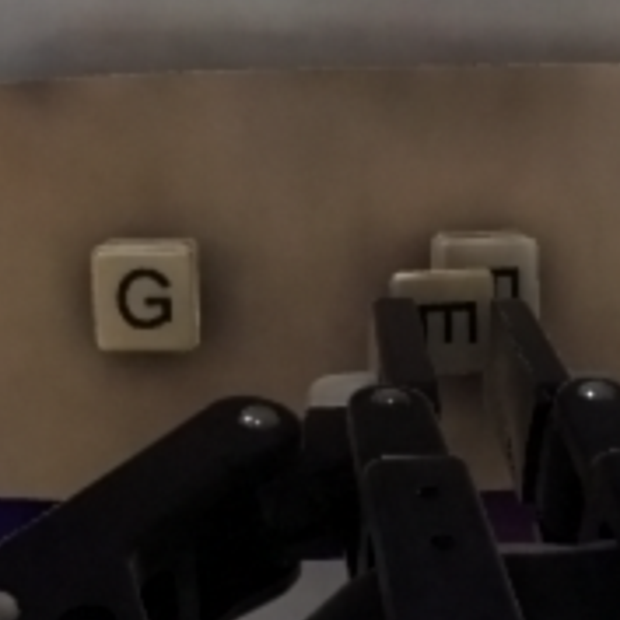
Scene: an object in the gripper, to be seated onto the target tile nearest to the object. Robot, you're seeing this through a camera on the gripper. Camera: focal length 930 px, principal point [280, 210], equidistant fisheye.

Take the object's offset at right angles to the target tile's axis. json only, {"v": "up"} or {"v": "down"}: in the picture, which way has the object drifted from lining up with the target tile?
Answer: {"v": "down"}

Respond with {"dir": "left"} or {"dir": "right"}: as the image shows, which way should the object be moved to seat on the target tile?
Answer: {"dir": "right"}

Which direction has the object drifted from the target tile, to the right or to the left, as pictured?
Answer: It has drifted to the left.

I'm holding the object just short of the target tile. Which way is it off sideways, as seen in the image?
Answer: Left.
